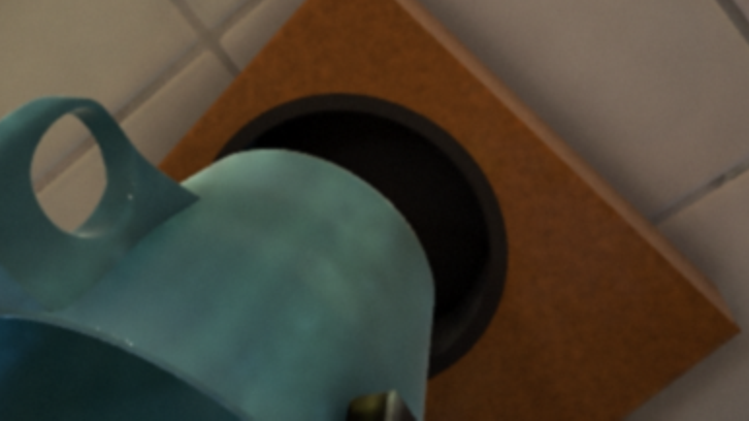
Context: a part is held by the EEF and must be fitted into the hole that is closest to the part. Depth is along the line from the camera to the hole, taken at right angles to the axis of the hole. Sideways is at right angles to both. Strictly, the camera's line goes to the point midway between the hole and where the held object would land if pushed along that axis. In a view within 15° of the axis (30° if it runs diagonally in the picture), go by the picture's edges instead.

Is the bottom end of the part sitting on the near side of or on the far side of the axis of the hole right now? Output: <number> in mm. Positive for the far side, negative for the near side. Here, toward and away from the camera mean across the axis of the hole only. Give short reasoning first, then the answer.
Leading end at (307, 256), hole at (344, 249)
Gap along the axis ≈ 22.9 mm
Pushed straight in, it lands at (327, 224)
Its miss has a component of 14.3 px to the near side
Scale that way ≈ 3.63 px/mm
Offset = 14.3 / 3.63 = 3.9 mm
Final answer: -3.9

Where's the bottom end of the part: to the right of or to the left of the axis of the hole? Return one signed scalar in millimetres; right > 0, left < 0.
-6.9

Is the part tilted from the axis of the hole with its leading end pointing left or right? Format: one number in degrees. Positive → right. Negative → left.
2

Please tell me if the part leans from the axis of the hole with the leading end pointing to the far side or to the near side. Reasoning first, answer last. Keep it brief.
Leading end at (307, 256)
30 mm back along its center line: (248, 348)
If it were straight, that would be at (274, 312)
The difference has a component of 51.2 px to the far side
At about 4.38 px/mm, that's 51.2 / 4.38 = 11.7 mm
Its rear end leans asin(11.7 / 30) = 23° that way, so its leading end points to the near side
Final answer: near side
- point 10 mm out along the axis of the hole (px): (336, 264)
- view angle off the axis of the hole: 23°
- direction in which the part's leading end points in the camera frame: [0.41, -0.53, 0.74]
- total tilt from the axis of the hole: 23°
